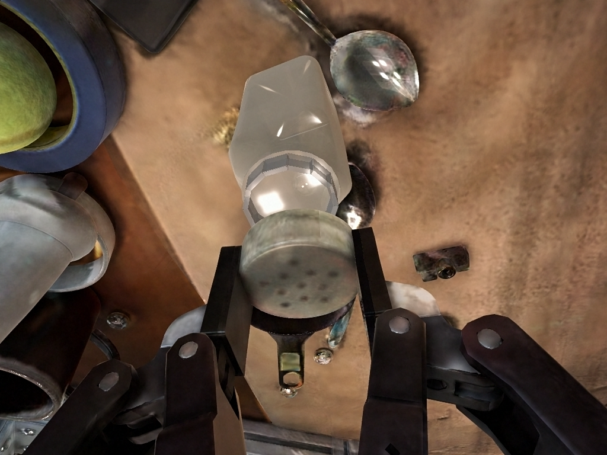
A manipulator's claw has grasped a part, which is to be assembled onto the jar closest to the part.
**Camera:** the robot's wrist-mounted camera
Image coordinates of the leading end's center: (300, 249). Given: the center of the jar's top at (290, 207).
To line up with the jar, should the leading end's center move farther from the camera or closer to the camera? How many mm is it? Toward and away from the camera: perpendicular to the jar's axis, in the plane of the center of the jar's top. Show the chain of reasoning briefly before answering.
Leading end at (300, 249), jar at (290, 207)
Gap along the axis ≈ 14.8 mm
Pushed straight on, it lands at (300, 223)
Its miss has a component of 15.7 px farther from the camera
Scale that way ≈ 2.13 px/mm
Offset = 15.7 / 2.13 = 7.4 mm
Final answer: closer, 7.4 mm
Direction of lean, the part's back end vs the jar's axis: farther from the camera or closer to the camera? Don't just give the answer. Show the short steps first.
If it were straight, the part would be seen about 42° from end-on
It's seen about 49° from end-on
Its back end leans 49 - 42 = 7° farther from the camera, so its leading end points closer to the camera
Final answer: farther
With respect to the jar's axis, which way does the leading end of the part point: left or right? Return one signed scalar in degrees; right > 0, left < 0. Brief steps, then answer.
Leading end at (300, 249)
10 mm back along its center line: (300, 271)
If it were straight, that would be at (300, 269)
The difference has a component of 0.4 px right
At about 3.0 px/mm, that's 0.4 / 3.0 = 0.1 mm
Its back end leans asin(0.1 / 10) = 1° that way, so its leading end points left
Final answer: -1
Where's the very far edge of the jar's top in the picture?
(290, 243)
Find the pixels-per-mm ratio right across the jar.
2.7
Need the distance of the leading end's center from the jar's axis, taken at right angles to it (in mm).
8.3 mm
